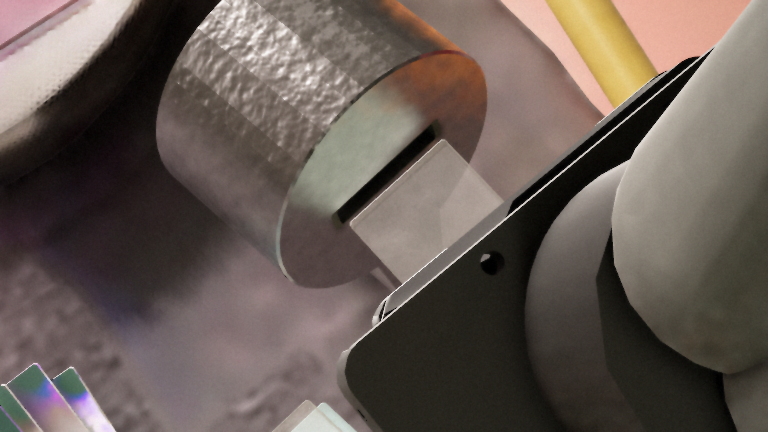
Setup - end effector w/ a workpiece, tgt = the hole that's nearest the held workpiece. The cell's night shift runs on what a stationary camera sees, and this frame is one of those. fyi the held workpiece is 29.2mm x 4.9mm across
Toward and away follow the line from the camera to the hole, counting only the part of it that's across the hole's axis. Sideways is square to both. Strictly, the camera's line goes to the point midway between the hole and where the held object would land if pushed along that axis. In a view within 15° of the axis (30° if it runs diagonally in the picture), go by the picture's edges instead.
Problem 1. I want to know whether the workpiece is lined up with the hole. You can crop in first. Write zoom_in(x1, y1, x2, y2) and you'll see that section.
zoom_in(290, 110, 480, 300)
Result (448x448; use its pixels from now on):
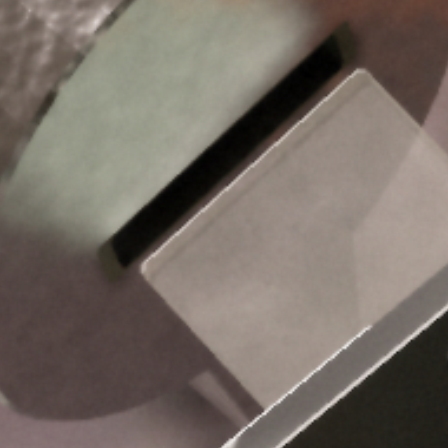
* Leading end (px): [252, 172]
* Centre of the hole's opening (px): [228, 151]
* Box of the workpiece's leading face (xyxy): [135, 63, 368, 279]
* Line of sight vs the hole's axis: 61°
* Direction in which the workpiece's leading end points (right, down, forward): [-0.65, -0.70, 0.31]
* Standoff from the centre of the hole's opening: 4 mm
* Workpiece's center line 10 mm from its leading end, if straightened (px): [324, 231]
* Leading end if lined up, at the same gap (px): [254, 172]
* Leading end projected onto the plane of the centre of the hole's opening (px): [227, 151]
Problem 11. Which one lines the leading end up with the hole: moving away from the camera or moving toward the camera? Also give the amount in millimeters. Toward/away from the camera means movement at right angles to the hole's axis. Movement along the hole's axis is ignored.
0 mm
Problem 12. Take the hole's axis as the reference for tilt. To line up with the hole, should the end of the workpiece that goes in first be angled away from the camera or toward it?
away
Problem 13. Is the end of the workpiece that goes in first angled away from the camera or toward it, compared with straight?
toward
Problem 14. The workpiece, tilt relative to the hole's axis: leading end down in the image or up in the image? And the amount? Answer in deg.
7° up
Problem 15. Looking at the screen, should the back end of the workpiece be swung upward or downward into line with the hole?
upward
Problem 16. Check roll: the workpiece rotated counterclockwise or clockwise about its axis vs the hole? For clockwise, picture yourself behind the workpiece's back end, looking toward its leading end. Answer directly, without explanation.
Counterclockwise
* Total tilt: 12°
